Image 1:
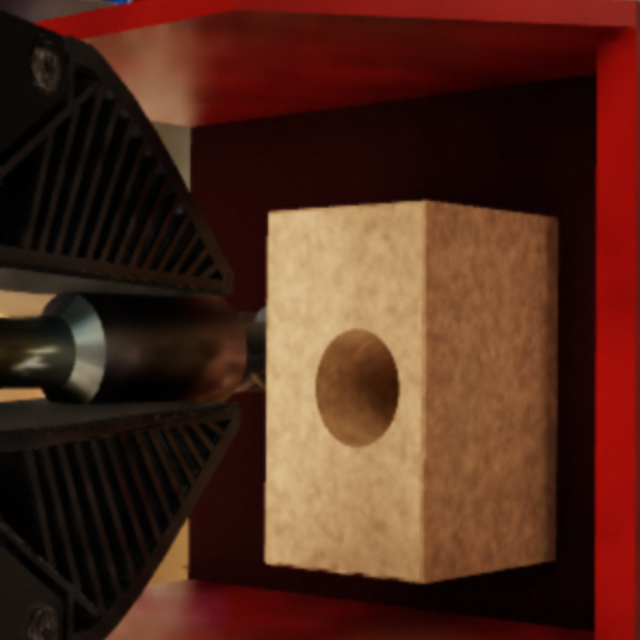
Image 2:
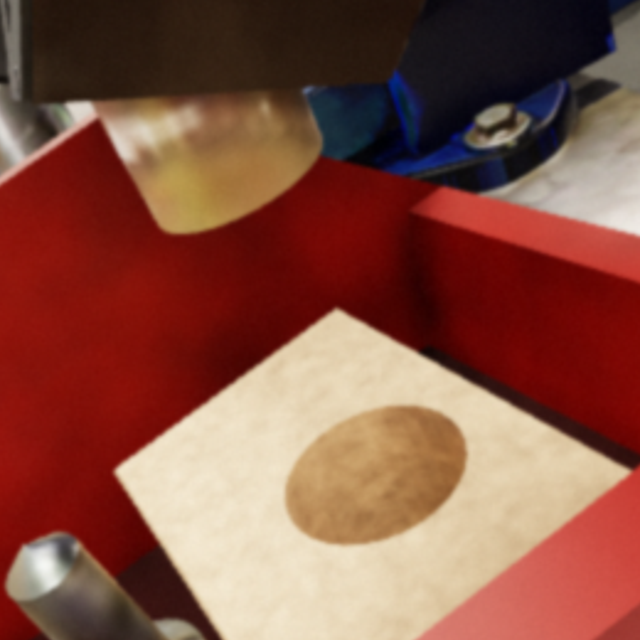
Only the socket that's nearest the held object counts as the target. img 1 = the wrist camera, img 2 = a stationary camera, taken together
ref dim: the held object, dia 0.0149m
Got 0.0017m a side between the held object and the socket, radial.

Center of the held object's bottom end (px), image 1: (210, 350)
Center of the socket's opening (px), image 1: (356, 388)
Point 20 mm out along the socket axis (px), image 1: (253, 390)
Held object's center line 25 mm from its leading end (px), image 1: (44, 352)
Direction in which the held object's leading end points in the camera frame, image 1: [0.54, -0.01, 0.84]
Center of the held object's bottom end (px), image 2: (236, 178)
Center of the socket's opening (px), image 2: (371, 470)
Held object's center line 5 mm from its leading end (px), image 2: (210, 122)
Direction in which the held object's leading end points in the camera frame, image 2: [0.44, 0.68, 0.59]
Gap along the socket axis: 29.7 mm
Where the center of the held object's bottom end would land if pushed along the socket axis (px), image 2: (361, 431)
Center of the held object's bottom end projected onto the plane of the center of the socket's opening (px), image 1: (368, 351)
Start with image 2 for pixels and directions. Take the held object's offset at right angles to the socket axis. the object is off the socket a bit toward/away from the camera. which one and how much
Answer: away, 6.2 mm
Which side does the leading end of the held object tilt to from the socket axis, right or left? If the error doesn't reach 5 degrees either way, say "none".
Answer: none
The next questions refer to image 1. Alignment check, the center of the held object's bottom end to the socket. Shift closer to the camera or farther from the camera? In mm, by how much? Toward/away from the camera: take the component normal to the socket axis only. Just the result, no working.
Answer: Farther, 2.7 mm
